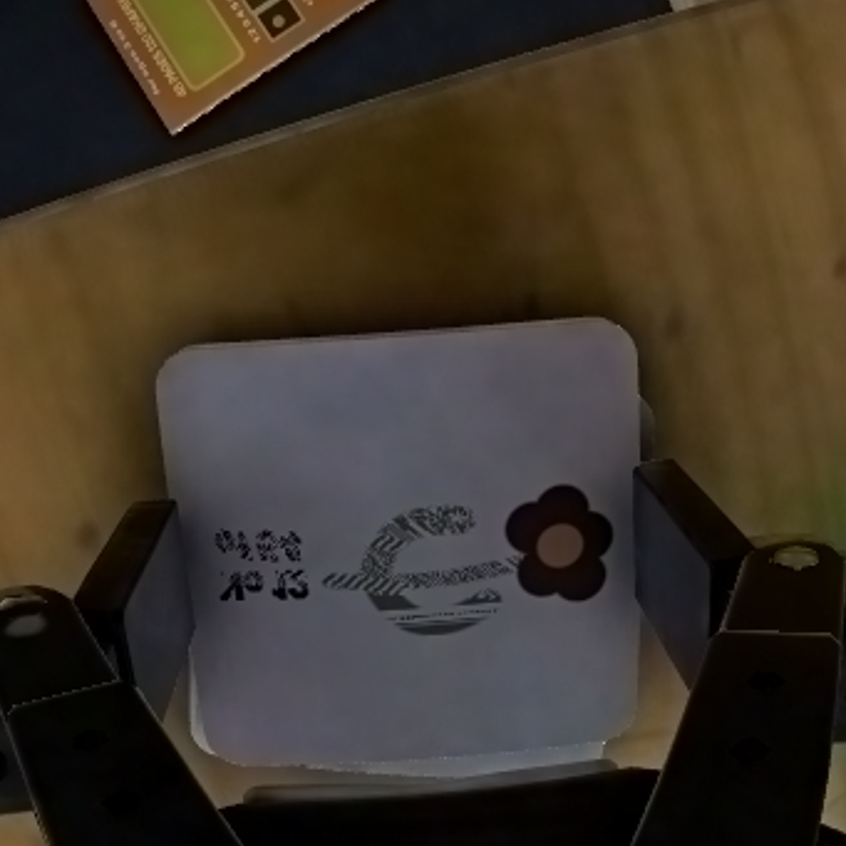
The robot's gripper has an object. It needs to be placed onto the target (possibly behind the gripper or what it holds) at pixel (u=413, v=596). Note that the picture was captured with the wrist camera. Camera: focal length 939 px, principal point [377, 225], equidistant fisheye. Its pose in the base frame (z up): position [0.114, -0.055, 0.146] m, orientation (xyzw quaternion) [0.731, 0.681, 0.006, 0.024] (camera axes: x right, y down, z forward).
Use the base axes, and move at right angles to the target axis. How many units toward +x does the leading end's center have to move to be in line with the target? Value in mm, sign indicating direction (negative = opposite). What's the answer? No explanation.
+7.6

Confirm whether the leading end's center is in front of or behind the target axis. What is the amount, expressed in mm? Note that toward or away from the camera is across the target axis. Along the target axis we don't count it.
7.6 mm in front

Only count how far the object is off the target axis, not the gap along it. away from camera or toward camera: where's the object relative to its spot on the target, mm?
toward camera, 7.6 mm

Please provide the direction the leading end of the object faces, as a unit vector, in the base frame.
[-0.01, -0.01, -1.00]

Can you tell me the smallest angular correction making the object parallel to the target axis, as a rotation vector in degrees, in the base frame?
[1, 0, 0]

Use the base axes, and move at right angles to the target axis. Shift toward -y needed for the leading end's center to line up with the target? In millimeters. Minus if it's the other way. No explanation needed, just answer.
-0.1

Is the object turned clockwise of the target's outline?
No.

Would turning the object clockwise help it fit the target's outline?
Yes.

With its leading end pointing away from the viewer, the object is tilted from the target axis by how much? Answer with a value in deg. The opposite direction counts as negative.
-0.3

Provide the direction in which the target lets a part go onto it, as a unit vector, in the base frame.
[0.00, 0.00, -1.00]

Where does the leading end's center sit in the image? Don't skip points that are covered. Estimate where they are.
[409, 558]

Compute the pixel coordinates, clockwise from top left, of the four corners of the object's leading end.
[157, 346], [629, 312], [630, 724], [213, 752]

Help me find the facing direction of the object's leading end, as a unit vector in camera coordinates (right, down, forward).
[0.01, -0.05, 1.00]

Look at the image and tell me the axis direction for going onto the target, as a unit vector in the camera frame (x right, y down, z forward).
[0.02, -0.04, 1.00]

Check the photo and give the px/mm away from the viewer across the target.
5.7

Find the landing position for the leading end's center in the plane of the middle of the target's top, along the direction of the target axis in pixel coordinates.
[409, 552]
